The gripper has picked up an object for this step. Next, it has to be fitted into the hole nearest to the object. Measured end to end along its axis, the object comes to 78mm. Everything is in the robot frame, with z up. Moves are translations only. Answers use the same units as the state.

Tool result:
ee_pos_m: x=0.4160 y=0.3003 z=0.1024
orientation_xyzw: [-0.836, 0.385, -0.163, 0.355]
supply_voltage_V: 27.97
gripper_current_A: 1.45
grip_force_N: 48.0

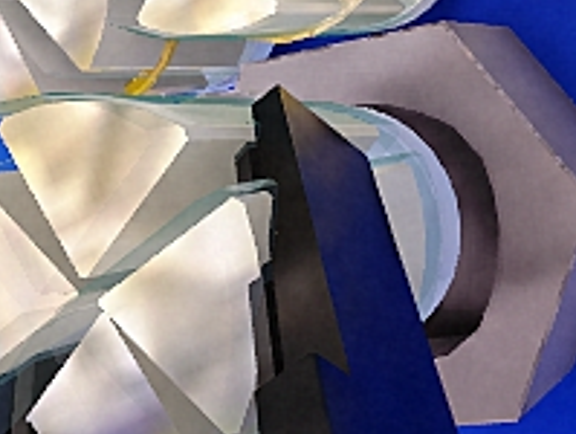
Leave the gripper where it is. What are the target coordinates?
x=0.4160 y=0.3003 z=0.1024
